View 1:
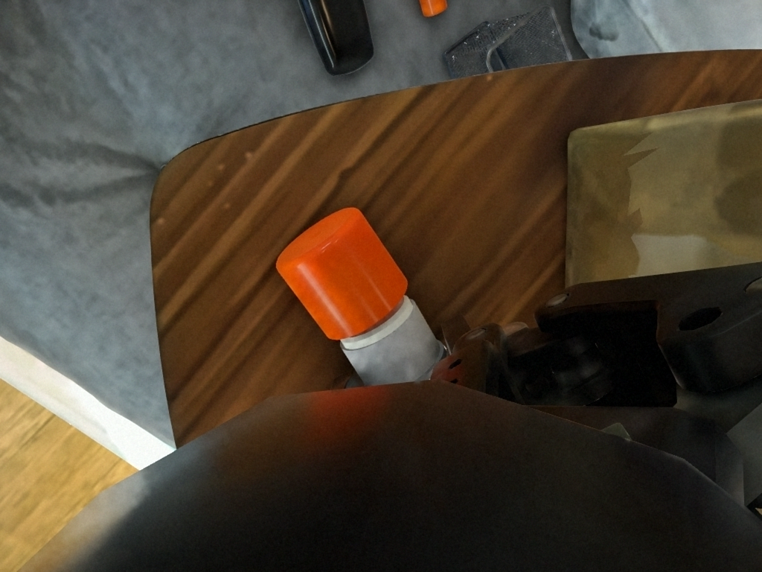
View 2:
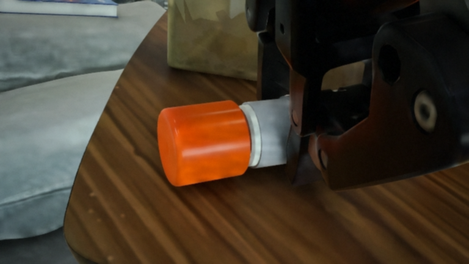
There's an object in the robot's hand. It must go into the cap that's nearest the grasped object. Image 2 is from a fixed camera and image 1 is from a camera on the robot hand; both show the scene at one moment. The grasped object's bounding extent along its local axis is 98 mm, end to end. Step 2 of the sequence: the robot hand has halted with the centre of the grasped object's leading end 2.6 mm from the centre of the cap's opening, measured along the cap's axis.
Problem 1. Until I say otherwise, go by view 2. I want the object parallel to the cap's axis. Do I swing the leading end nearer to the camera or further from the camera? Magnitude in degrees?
Nearer, 4°
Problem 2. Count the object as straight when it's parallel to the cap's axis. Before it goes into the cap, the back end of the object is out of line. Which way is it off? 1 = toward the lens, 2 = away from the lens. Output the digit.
1
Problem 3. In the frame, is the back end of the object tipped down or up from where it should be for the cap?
down
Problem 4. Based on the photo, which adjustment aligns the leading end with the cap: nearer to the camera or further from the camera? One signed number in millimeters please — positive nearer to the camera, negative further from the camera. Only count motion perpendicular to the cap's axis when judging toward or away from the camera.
0
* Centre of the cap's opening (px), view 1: (366, 307)
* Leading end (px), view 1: (371, 314)
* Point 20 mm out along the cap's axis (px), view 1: (404, 359)
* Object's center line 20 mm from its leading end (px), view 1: (405, 369)
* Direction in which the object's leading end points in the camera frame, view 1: [-0.49, -0.82, -0.30]
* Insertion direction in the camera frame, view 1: [-0.54, -0.77, -0.34]
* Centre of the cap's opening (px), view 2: (234, 137)
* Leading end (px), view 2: (240, 136)
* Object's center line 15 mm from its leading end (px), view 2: (278, 131)
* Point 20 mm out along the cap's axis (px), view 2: (282, 129)
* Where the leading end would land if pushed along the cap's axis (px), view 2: (234, 137)
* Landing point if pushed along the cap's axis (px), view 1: (366, 307)
